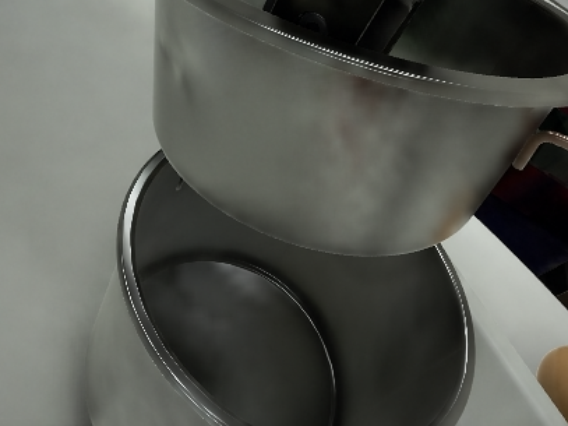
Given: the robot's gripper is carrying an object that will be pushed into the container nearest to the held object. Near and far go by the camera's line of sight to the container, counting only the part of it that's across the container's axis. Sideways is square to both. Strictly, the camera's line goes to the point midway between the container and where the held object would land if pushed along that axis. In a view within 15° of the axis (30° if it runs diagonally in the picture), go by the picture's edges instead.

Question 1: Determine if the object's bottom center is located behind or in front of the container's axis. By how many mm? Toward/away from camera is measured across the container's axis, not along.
Behind, 18.9 mm

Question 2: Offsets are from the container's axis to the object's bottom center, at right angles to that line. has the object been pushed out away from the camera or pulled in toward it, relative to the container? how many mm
pushed out away from the camera, 18.9 mm

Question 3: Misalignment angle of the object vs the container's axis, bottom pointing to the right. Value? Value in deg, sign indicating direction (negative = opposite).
13

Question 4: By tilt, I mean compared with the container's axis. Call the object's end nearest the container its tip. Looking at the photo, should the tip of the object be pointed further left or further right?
It should be pointed further left.

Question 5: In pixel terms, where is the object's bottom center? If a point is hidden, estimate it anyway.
(316,140)

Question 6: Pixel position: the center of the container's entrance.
(314,254)

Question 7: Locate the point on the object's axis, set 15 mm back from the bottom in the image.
(332,92)

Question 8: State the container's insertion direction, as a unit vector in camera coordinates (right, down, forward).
[-0.42, 0.67, 0.61]

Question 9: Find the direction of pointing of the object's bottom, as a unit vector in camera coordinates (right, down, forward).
[-0.23, 0.78, 0.57]

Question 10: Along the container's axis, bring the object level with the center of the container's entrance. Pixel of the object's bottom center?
(291,178)
